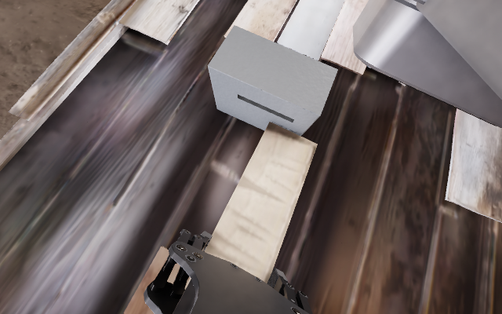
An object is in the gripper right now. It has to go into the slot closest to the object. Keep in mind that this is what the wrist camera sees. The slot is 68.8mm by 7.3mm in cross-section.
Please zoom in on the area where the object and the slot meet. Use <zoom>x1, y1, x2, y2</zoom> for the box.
<zoom>160, 60, 410, 310</zoom>
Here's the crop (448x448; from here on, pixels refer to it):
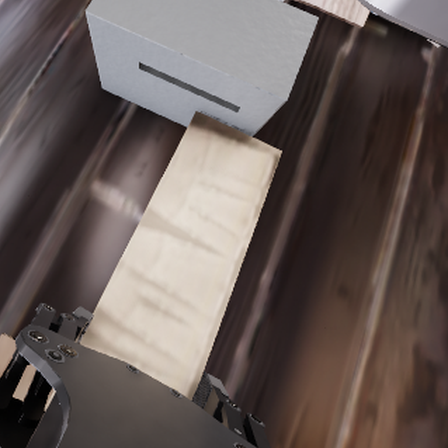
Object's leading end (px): (238, 131)
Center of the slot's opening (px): (188, 87)
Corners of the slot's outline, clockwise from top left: (139, 61), (241, 107), (237, 112), (139, 68)
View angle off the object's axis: 56 degrees
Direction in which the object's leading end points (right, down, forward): [0.42, -0.83, 0.36]
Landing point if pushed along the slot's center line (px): (239, 128)
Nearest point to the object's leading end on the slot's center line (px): (187, 90)

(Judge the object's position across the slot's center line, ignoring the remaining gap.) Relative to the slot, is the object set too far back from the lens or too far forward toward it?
Too far back from the lens, 22.3 mm.

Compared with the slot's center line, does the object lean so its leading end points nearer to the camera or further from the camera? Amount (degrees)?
Further, 6 degrees

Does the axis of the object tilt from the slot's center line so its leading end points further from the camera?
Yes

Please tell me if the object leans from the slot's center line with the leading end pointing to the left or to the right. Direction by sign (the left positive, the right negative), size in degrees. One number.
-1
